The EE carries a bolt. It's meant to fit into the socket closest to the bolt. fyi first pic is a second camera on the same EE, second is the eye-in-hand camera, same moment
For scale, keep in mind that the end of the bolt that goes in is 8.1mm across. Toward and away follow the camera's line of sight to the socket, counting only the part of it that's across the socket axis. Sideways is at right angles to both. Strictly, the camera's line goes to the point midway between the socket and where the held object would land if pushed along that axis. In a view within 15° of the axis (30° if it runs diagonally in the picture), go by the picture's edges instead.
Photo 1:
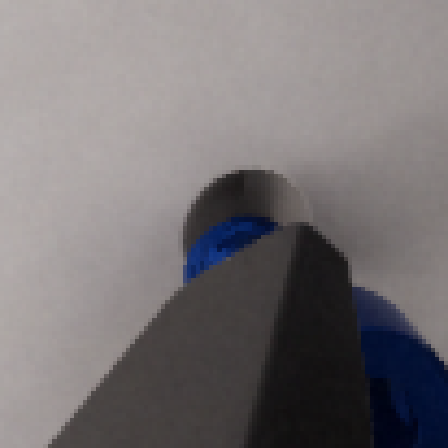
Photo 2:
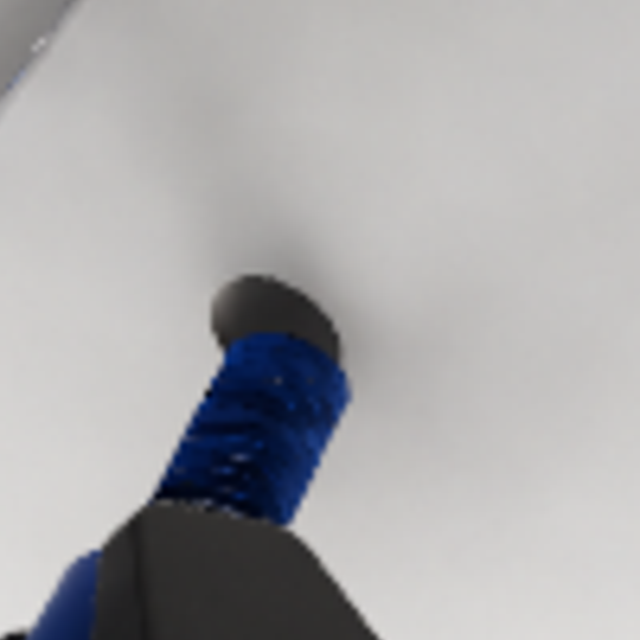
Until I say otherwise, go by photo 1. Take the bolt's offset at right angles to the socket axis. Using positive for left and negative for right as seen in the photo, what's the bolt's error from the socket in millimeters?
+1.2 mm
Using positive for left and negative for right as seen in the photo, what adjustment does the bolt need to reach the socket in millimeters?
-1.2 mm
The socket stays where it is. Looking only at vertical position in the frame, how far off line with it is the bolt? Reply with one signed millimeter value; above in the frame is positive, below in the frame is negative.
-1.8 mm
